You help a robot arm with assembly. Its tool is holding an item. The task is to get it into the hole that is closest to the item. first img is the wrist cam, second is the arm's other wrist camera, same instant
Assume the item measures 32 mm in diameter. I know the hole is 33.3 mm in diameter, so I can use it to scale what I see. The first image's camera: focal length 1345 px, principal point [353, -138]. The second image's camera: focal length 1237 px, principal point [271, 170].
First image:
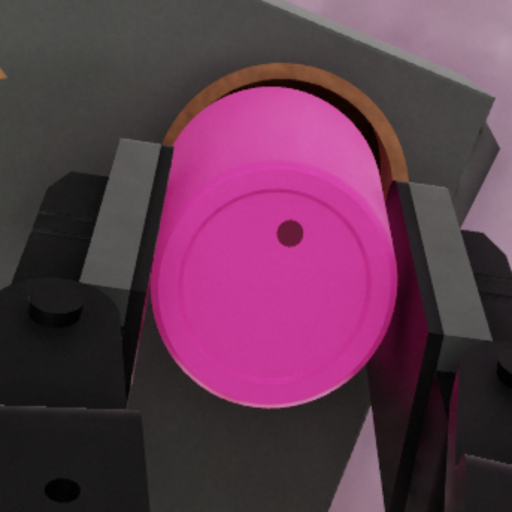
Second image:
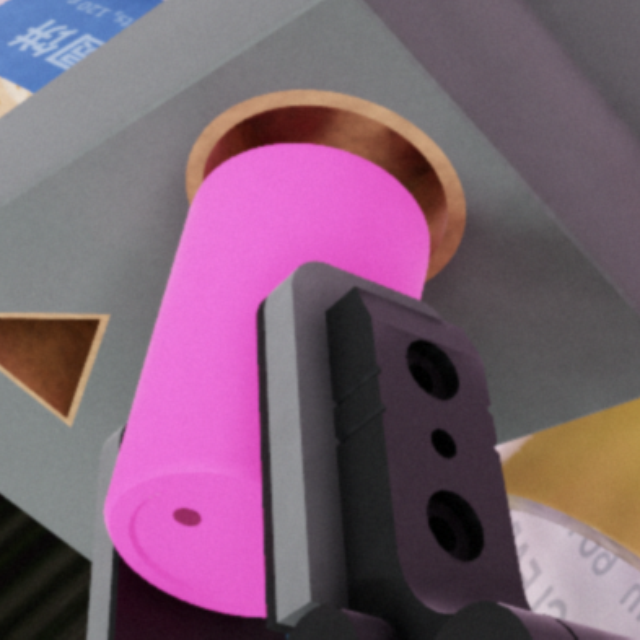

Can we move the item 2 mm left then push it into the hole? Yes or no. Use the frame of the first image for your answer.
No. That move goes the wrong way. Shift the item 2 mm right. Then push it straight in.
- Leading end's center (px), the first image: [270, 195]
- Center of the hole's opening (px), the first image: [281, 190]
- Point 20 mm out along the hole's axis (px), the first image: [283, 218]
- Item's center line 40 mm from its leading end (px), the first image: [281, 272]
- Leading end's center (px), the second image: [308, 237]
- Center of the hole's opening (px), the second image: [322, 204]
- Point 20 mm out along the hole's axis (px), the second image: [291, 313]
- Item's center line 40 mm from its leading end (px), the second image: [249, 491]
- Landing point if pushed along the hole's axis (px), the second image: [315, 210]
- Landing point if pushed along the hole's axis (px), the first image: [270, 189]
